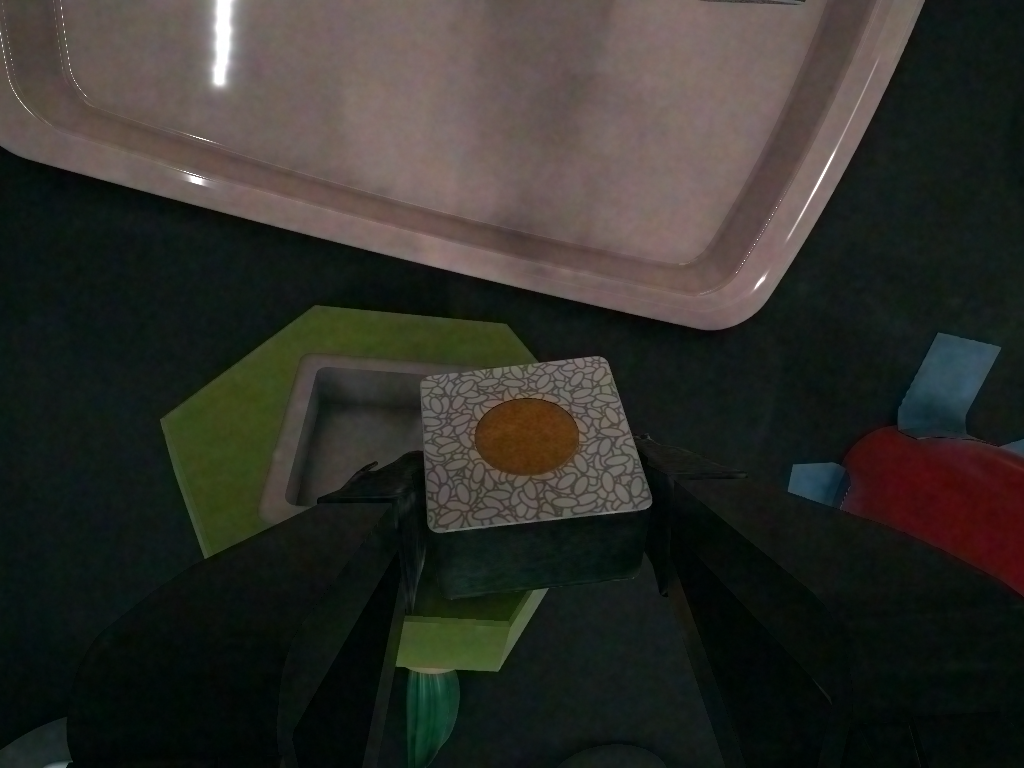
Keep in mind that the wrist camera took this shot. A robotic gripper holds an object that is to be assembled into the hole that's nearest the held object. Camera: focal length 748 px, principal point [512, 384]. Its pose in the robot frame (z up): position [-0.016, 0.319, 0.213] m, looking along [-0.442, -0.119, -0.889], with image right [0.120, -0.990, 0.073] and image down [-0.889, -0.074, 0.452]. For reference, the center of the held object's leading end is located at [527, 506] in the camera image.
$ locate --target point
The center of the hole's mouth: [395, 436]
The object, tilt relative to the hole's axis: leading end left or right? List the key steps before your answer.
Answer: Leading end at [527, 506]
20 mm back along its center line: [526, 438]
If it were straight, that would be at [544, 439]
The difference has a component of 18.6 px left
At about 5.59 px/mm, that's 18.6 / 5.59 = 3.3 mm
Its rear end leans asin(3.3 / 20) = 9° that way, so its leading end points right
Answer: right
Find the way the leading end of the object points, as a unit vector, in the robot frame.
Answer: [-0.94, -0.17, -0.29]
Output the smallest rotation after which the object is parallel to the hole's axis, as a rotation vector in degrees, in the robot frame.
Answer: [3, 0, -9]
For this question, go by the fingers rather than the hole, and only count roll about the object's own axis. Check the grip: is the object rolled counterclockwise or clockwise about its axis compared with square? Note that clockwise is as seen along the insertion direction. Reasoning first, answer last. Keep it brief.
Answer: Across its leading end, its midline runs from [434, 517] to [619, 495]
Square in the fingers, that would run from [434, 510] to [621, 501]
So it's rolled about 5° counterclockwise
Answer: counterclockwise
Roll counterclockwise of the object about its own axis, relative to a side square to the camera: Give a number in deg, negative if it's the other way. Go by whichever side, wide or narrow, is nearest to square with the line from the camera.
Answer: 7
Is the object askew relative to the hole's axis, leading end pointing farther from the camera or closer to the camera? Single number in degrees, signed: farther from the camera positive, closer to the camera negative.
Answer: 1
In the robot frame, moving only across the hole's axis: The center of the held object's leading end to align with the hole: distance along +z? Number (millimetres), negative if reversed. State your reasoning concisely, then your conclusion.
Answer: Move right ≈ -29.2 mm, along [-0.03, -1.00, 0.08]
Move farther from the camera ≈ 20.7 mm, along [0.30, -0.09, -0.95]
z: -29.2 × 0.08 + 20.7 × -0.95 = -22.0 mm
Answer: -22.0
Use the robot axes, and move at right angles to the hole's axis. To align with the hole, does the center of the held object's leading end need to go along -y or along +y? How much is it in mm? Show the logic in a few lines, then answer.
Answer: Move right ≈ -29.2 mm, along [-0.03, -1.00, 0.08]
Move farther from the camera ≈ 20.7 mm, along [0.30, -0.09, -0.95]
y: -29.2 × -1.0 + 20.7 × -0.09 = 27.3 mm
Answer: +y, 27.3 mm
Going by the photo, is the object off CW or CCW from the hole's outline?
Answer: It's off 7° CCW.
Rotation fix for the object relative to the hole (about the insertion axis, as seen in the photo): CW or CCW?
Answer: CW
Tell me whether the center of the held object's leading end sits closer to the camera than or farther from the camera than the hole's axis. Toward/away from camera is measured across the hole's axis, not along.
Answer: closer
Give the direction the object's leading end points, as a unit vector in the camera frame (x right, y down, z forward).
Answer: [0.03, 0.72, 0.70]
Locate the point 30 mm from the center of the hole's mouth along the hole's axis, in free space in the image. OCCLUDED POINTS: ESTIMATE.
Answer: [400, 334]
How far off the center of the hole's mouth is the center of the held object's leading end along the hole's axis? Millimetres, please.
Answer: 8.2 mm
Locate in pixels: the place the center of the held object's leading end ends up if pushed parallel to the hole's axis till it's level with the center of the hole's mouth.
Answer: [521, 530]
